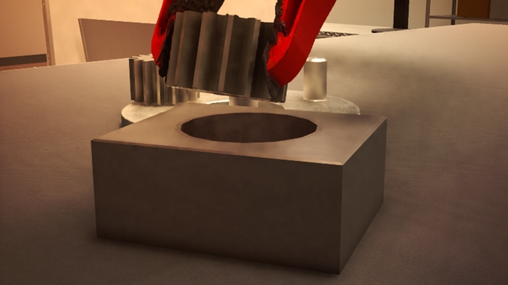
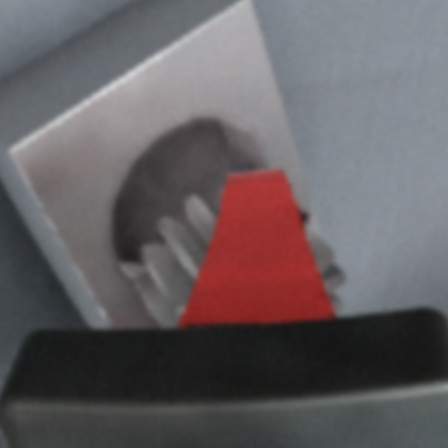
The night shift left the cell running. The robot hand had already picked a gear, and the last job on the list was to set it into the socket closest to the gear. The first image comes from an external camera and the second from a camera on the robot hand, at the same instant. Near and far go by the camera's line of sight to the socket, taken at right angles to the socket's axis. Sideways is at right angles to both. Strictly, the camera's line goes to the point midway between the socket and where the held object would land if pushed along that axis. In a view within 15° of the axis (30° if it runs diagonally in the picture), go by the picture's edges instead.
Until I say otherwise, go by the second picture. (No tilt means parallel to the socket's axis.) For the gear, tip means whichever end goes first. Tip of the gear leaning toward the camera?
No
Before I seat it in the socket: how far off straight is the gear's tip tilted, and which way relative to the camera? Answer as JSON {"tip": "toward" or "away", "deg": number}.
{"tip": "away", "deg": 9}
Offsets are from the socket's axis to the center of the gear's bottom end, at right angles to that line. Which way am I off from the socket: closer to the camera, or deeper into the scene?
Deeper into the scene.
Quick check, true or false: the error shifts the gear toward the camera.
False
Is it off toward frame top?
No
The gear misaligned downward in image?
Yes
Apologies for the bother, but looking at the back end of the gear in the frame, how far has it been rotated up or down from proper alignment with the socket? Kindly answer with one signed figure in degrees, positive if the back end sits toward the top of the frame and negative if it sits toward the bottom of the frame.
-11°
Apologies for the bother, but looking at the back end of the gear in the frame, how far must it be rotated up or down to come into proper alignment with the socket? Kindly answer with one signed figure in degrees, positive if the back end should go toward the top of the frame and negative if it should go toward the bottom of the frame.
+11°
